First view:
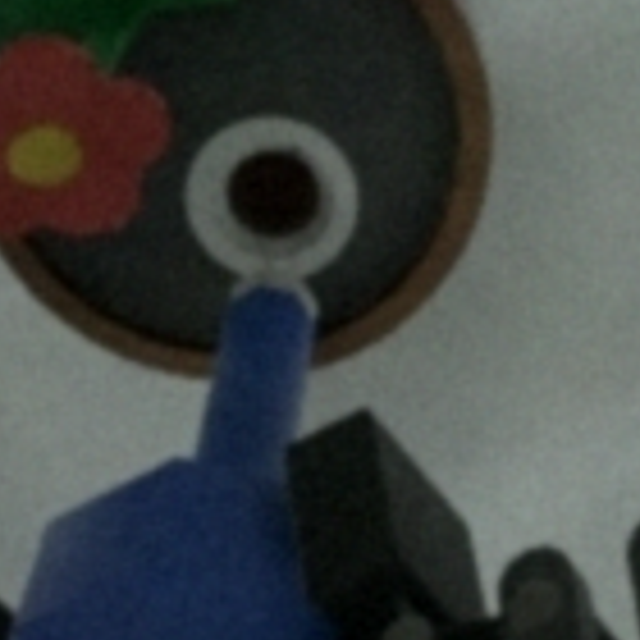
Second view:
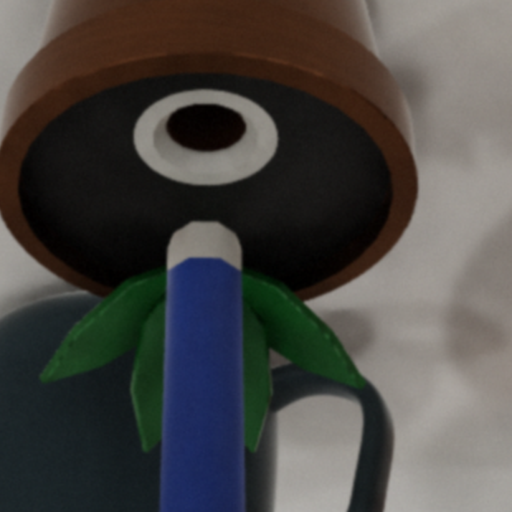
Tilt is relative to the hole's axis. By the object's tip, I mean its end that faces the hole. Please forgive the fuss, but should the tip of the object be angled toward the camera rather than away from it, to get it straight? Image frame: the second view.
Yes

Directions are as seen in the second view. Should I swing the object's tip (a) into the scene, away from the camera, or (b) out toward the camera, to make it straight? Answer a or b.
b

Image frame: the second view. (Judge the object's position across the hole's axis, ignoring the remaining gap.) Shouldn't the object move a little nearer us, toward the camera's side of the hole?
No
